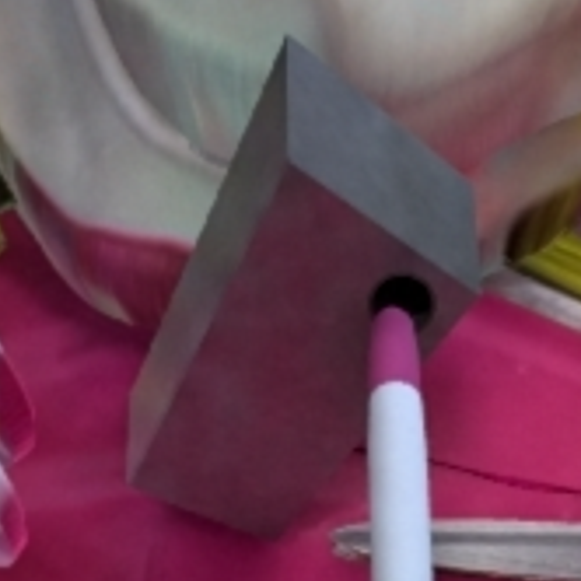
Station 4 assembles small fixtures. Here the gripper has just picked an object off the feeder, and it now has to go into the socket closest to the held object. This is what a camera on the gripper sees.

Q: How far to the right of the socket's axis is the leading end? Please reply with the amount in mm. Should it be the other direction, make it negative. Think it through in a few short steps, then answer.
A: Leading end at [392, 318], socket at [402, 305]
Gap along the axis ≈ 2.7 mm
Pushed straight in, it lands at [391, 304]
Its miss has a component of 10.5 px left
Scale that way ≈ 5.98 px/mm
Offset = 10.5 / 5.98 = 1.8 mm
Answer: -1.8
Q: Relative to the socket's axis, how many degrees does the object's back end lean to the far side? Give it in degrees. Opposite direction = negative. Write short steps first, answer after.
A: If it were straight, the object would be seen about 41° from end-on
It's seen about 41° from end-on
Its back end leans 41 - 41 = 0°
Answer: 0
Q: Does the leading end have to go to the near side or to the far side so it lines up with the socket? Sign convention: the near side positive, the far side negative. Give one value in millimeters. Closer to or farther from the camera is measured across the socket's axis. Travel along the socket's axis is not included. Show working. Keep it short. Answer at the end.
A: Leading end at [392, 318], socket at [402, 305]
Gap along the axis ≈ 2.7 mm
Pushed straight in, it lands at [391, 304]
Its miss has a component of 1.4 px to the near side
Scale that way ≈ 5.65 px/mm
Offset = 1.4 / 5.65 = 0.2 mm
Answer: -0.2
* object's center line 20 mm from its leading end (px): [396, 419]
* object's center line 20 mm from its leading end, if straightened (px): [396, 419]
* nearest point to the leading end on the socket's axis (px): [402, 318]
